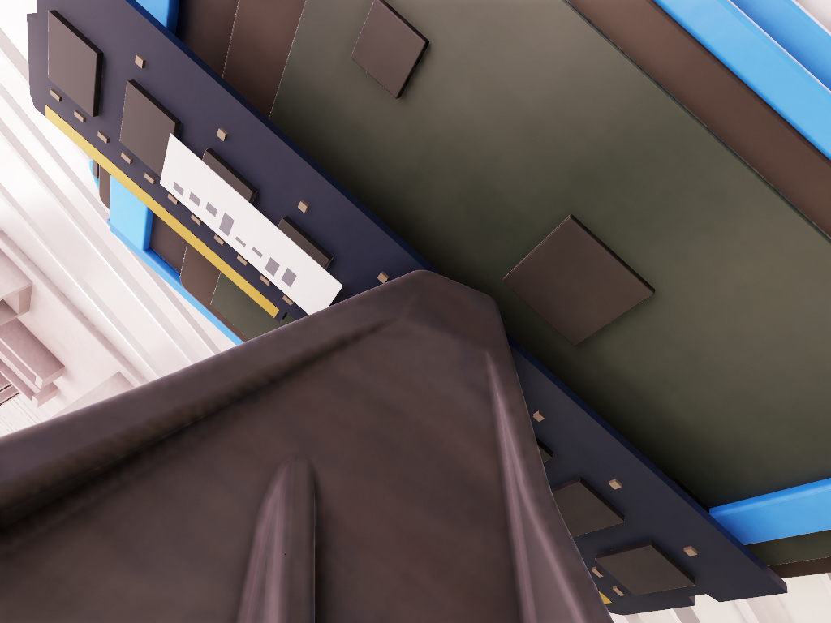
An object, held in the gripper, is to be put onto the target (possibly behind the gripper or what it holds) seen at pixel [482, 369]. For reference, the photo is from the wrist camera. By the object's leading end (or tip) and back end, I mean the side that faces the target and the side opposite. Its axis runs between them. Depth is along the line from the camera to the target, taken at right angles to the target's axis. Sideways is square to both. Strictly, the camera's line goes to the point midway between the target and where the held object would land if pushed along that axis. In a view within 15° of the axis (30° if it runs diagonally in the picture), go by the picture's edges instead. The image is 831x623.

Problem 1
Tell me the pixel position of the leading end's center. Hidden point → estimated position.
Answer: [376, 313]
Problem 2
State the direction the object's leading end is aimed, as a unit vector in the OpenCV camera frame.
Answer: [0.43, -0.53, 0.73]
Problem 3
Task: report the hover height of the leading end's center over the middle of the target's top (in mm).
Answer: 6.8 mm
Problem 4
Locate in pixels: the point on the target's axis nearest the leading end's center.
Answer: [465, 396]
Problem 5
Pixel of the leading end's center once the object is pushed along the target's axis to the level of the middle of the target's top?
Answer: [398, 291]
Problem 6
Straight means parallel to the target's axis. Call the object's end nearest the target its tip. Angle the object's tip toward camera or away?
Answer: toward
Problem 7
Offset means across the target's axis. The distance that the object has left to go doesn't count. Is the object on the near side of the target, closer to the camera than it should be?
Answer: Yes
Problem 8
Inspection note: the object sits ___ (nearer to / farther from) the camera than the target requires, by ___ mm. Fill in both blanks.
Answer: Nearer to, 2.1 mm
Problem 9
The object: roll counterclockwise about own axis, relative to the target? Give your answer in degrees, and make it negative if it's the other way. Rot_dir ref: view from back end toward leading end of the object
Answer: -1.1
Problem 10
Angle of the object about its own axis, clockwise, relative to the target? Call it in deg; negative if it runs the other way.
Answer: 1.1
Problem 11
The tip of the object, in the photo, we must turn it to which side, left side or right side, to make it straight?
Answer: right
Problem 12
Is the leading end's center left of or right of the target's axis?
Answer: left
